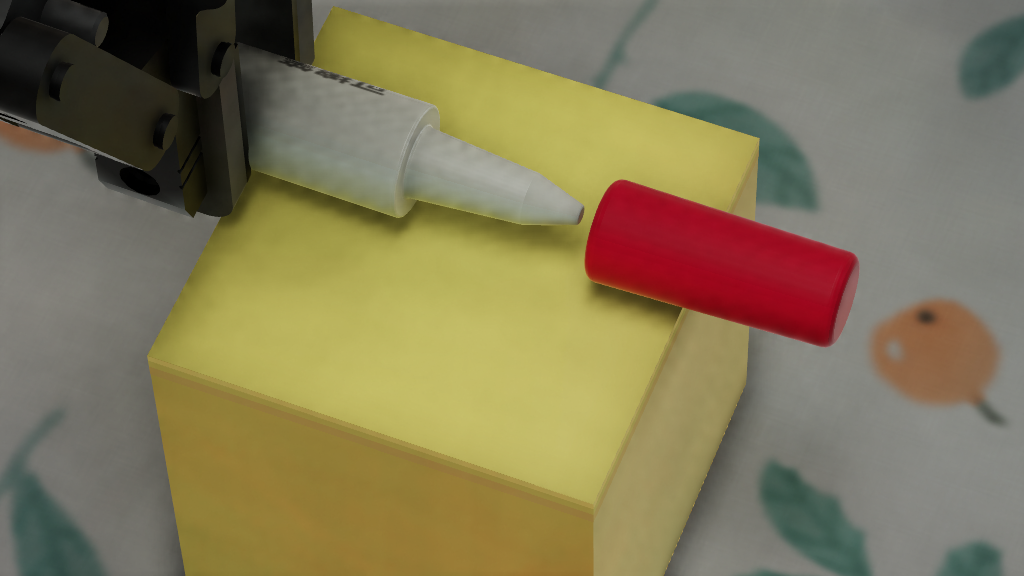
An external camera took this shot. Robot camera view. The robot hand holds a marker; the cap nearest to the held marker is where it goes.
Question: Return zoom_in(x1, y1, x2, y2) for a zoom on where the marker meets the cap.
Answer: zoom_in(400, 70, 670, 340)
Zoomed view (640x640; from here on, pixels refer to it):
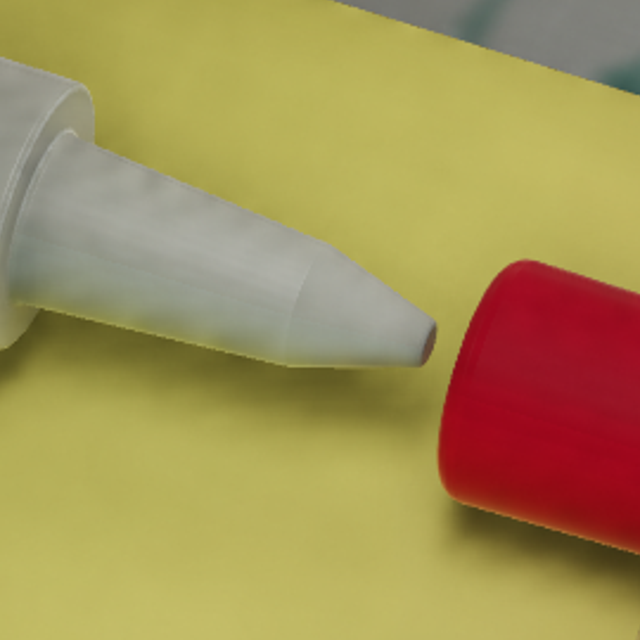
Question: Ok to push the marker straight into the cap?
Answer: Yes. It's lined up and straight, so guide it straight in.
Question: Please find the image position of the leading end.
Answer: [430, 345]
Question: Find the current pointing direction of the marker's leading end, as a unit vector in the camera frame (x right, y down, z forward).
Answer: [0.92, 0.31, -0.23]
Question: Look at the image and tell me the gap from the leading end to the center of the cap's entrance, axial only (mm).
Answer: 3 mm
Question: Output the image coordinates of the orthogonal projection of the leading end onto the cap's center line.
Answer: [430, 361]
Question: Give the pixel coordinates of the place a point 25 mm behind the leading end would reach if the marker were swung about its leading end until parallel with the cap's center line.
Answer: [54, 231]
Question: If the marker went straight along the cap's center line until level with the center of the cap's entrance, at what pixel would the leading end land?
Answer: [475, 358]
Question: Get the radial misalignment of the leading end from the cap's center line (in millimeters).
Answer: 2 mm
